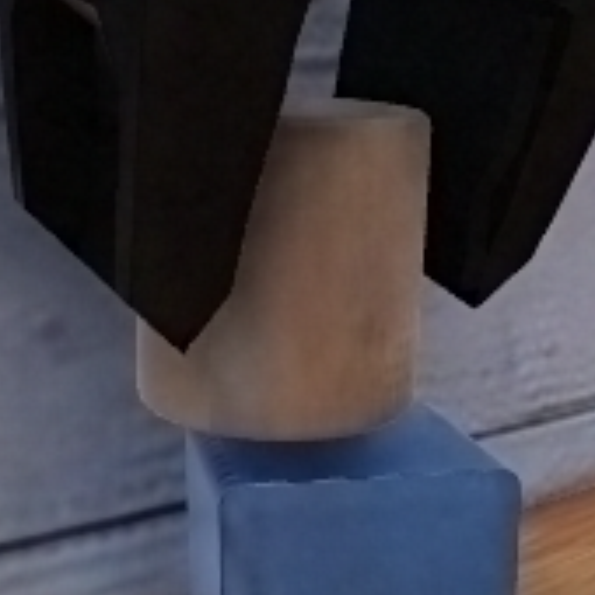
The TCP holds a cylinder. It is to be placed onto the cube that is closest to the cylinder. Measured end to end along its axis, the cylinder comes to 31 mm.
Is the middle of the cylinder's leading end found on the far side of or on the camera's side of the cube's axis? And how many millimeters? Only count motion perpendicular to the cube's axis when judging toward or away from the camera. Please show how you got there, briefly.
Bottom at (275, 398), cube at (340, 437)
Gap along the axis ≈ 4.3 mm
Pushed straight on, it lands at (275, 437)
Its miss has a component of 0.0 px towards the camera
Scale that way ≈ 2.49 px/mm
Offset = 0.0 / 2.49 = 0.0 mm
=> 0.0 mm
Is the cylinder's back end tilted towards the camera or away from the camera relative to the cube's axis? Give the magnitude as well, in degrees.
4° towards
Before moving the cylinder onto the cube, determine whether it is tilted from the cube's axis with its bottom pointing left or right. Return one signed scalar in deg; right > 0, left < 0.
-2
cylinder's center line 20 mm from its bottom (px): (282, 208)
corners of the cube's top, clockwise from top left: (187, 411), (433, 399), (520, 467), (220, 486)
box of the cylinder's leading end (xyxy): [137, 360, 413, 445]
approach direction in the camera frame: [0.00, 0.98, 0.21]
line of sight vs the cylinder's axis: 72°
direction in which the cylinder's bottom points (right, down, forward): [-0.05, 0.96, 0.28]
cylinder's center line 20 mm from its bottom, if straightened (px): (274, 207)
